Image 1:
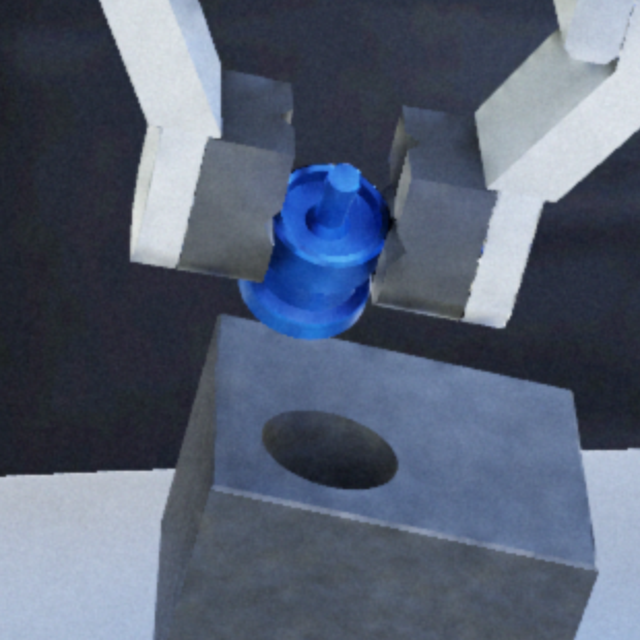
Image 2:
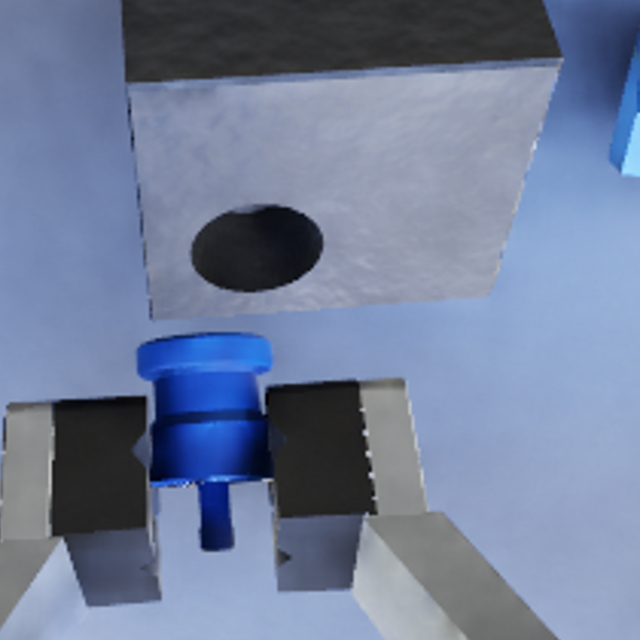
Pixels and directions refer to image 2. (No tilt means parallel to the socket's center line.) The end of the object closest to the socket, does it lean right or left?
It leans right.
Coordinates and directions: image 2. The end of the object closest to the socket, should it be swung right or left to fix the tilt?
It should be swung left.
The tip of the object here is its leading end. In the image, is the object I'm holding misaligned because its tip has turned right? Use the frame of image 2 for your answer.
Yes
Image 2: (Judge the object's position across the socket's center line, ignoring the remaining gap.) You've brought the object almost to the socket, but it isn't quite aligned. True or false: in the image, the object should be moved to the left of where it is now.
False
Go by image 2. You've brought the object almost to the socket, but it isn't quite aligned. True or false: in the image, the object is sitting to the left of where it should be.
True
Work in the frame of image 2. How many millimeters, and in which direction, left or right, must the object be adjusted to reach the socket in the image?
7.3 mm, right
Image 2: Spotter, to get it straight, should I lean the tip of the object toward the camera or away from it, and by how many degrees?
Away from the camera, 26.8°
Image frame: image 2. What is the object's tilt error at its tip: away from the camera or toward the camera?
The tip is off by 26.8° toward the camera.
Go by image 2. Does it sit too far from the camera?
No.
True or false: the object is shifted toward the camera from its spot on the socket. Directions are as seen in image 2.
True
